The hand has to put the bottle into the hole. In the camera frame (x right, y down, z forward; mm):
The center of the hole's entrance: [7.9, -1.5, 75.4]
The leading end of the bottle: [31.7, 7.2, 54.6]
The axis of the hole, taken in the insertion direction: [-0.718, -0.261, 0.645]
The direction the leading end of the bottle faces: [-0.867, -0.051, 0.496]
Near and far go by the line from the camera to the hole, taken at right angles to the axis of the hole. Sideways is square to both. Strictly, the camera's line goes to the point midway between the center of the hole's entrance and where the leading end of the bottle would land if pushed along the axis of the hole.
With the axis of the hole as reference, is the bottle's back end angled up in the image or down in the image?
up
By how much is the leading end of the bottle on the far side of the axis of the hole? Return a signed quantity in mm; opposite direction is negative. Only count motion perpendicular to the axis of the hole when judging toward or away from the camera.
0
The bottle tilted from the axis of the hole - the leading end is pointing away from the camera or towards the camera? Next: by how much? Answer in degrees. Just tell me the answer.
10.3 degrees towards
